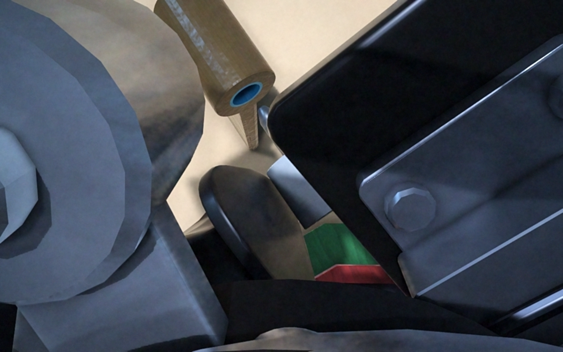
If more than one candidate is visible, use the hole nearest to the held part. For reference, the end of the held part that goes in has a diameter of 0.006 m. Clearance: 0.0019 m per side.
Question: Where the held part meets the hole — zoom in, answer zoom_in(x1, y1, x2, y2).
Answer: zoom_in(200, 60, 300, 160)
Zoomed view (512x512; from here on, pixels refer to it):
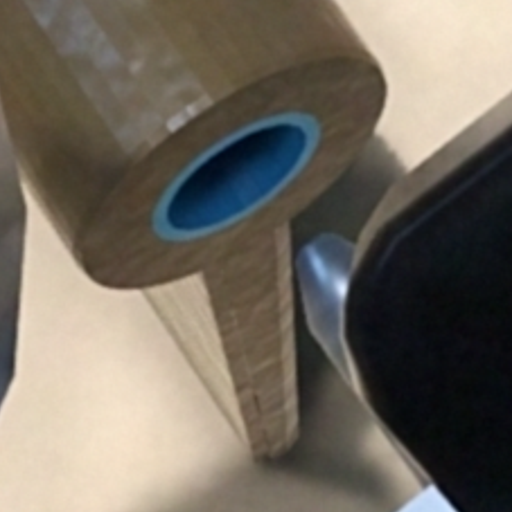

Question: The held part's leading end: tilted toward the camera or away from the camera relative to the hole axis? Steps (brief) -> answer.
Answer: Leading end at [313, 244]
10 mm back along its center line: [409, 380]
If it were straight, that would be at [405, 380]
The difference has a component of 3.1 px away from the camera
At about 4.77 px/mm, that's 3.1 / 4.77 = 0.6 mm
Its tail end leans asin(0.6 / 10) = 3° that way, so its leading end points toward the camera
Final answer: toward

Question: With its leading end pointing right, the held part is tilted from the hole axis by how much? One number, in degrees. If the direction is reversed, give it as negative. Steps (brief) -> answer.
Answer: Leading end at [313, 244]
10 mm back along its center line: [409, 380]
If it were straight, that would be at [405, 380]
The difference has a component of 2.4 px right
At about 17.29 px/mm, that's 2.4 / 17.29 = 0.1 mm
Its tail end leans asin(0.1 / 10) = 1° that way, so its leading end points left
Final answer: -1

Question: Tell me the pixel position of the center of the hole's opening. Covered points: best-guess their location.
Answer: [237, 178]

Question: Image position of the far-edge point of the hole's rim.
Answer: [254, 203]

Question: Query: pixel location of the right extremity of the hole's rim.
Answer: [304, 131]

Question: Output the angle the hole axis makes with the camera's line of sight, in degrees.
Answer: 68 degrees

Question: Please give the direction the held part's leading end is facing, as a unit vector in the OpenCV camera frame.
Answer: [-0.56, -0.81, 0.14]

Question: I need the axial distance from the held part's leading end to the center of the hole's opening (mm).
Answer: 6.2 mm

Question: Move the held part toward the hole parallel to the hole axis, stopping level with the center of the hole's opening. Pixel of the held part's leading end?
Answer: [257, 163]
